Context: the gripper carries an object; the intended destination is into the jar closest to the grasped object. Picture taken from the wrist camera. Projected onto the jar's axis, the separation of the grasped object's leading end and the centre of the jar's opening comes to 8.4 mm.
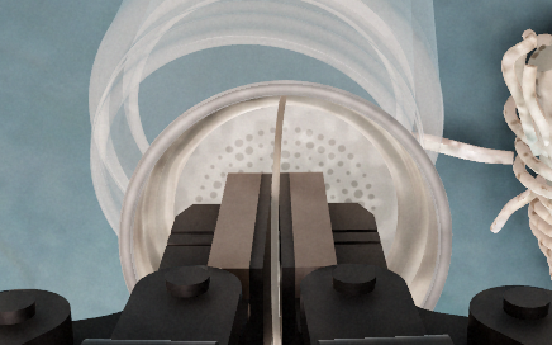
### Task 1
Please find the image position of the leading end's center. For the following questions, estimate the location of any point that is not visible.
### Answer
[285, 214]

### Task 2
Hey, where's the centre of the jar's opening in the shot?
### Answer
[254, 183]

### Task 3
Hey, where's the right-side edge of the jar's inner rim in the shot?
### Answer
[405, 206]

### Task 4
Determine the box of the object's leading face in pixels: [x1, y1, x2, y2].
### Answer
[158, 89, 412, 330]

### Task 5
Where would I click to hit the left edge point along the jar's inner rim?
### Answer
[101, 159]

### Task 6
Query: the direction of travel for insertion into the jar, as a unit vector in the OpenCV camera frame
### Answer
[0.05, -0.58, 0.81]

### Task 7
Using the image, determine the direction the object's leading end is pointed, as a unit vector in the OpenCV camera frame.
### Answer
[-0.03, -0.31, 0.95]

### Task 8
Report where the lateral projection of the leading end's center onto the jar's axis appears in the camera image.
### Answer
[249, 211]

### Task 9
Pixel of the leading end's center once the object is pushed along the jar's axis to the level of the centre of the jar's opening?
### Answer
[289, 185]

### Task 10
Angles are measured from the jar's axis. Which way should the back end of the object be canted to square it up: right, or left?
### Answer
It should be canted left.

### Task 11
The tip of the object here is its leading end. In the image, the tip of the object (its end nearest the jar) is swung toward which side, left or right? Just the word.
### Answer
left

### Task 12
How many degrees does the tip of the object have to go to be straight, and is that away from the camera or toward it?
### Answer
18°, toward the camera

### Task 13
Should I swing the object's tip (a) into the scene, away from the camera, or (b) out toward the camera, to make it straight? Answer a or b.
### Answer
b
